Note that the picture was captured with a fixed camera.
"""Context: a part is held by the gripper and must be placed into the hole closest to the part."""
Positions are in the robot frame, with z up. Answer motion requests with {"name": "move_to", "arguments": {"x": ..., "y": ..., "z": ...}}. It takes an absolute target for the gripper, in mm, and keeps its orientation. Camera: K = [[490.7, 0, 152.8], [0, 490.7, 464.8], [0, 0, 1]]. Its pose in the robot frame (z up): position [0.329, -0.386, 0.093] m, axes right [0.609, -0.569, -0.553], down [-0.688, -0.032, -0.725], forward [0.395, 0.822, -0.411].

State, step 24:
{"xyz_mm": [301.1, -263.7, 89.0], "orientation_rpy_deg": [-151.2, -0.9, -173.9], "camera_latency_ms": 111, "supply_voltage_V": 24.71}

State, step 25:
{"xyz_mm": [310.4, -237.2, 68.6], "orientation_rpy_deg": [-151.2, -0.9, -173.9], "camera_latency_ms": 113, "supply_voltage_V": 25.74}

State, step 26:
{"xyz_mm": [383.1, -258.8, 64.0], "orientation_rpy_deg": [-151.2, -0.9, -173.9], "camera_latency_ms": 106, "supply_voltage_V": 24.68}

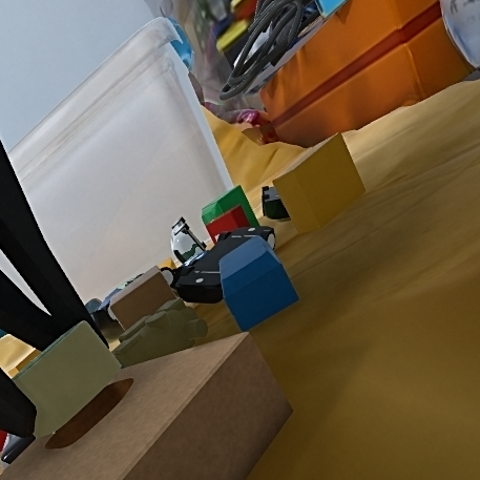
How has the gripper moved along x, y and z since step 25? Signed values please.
[72.7, -21.6, -4.6]
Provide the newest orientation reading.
[-151.2, -0.9, -173.9]
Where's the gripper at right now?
[383.1, -258.8, 64.0]
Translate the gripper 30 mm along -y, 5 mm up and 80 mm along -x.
{"name": "move_to", "arguments": {"x": 303.1, "y": -288.8, "z": 69.0}}
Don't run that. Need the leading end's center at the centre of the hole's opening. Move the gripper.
{"name": "move_to", "arguments": {"x": 383.6, "y": -258.1, "z": 59.2}}
